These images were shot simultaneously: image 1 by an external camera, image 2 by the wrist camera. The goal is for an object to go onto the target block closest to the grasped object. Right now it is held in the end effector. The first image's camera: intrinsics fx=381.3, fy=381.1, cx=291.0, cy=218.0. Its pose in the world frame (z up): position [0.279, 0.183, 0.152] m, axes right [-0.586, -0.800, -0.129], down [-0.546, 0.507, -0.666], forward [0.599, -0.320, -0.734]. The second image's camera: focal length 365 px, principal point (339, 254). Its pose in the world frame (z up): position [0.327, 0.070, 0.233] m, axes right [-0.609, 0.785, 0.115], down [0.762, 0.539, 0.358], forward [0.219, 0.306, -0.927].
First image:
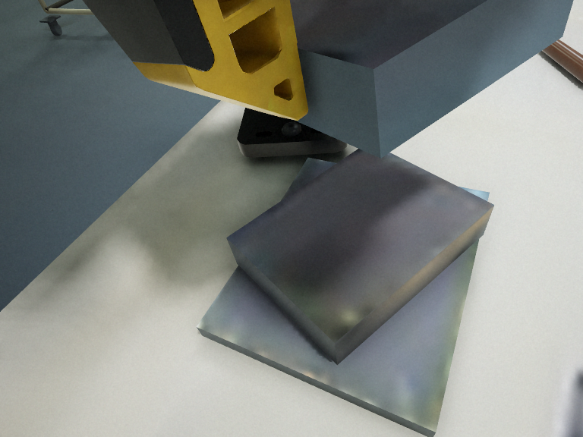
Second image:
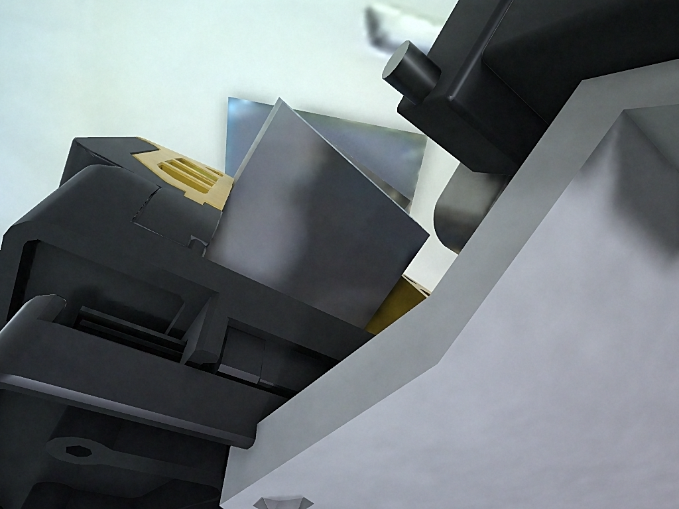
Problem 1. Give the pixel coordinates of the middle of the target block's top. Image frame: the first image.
(357, 221)
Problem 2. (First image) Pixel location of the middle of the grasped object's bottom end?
(374, 65)
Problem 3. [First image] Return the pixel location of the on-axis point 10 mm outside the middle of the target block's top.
(357, 205)
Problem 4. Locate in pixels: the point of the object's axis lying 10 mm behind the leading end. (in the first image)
(372, 34)
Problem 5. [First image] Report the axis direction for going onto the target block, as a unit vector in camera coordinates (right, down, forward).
[0.13, 0.67, 0.73]
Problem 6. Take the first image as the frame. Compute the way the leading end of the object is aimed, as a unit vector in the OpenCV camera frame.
[0.23, 0.62, 0.75]
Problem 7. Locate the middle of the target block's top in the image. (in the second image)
(317, 206)
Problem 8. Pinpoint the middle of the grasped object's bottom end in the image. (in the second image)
(306, 234)
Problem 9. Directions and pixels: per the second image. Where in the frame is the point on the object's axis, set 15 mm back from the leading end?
(310, 250)
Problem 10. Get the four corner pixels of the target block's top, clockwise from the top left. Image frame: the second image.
(279, 103), (414, 198), (348, 289), (214, 213)
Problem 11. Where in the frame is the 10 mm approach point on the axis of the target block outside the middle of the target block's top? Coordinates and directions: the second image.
(318, 210)
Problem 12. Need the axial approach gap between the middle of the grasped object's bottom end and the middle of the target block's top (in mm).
65.3
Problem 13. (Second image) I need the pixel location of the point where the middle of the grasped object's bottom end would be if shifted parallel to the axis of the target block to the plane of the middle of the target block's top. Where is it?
(302, 199)
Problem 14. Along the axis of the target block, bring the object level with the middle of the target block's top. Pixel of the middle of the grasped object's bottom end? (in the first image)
(370, 208)
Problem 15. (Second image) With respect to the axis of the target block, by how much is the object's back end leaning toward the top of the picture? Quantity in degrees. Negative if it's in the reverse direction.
-5
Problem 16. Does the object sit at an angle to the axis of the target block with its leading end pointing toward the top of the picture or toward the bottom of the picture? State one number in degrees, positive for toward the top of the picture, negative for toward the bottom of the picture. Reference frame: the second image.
5
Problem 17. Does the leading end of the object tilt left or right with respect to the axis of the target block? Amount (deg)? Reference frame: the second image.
4° left
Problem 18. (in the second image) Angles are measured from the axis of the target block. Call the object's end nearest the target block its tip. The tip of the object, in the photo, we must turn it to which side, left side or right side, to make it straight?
right
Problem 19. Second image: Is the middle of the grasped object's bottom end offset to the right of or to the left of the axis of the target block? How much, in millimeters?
8.2 mm left
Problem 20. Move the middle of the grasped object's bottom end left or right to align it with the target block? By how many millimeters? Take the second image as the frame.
8.2 mm right
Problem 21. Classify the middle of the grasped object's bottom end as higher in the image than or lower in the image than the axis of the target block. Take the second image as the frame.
Higher
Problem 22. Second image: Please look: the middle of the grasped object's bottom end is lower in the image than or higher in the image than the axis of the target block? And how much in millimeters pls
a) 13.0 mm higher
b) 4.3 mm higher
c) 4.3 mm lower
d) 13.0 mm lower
b
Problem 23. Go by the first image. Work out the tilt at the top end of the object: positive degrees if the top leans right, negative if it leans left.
-6°
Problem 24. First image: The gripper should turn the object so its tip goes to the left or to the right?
So the tip goes to the left.
